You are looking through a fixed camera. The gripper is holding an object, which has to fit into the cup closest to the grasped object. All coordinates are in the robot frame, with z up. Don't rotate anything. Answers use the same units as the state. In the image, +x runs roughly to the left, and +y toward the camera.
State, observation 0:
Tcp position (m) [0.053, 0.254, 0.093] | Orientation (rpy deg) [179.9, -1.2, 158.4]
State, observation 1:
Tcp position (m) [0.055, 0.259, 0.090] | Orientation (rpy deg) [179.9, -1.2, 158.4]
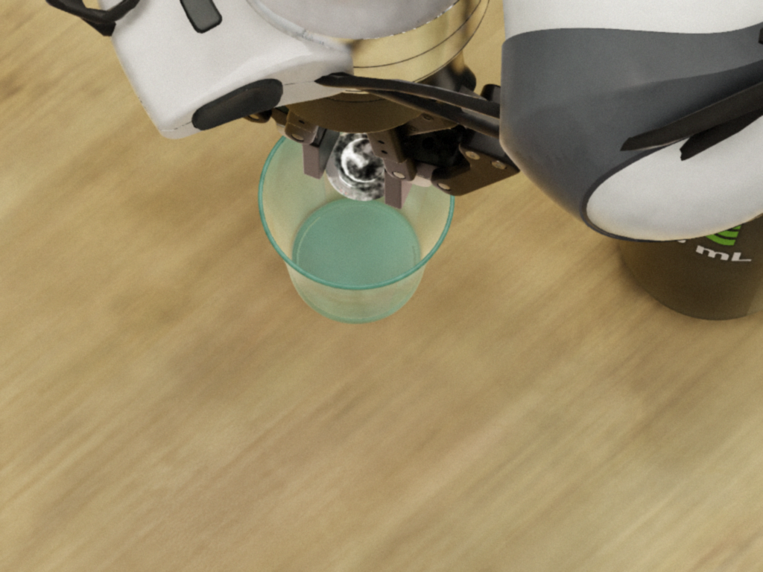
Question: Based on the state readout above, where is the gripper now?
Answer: [0.055, 0.259, 0.090]

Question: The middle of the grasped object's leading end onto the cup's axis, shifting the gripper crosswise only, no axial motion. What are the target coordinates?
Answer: [0.058, 0.269, 0.090]

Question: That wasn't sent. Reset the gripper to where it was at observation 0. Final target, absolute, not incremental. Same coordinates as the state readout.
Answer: [0.053, 0.254, 0.093]
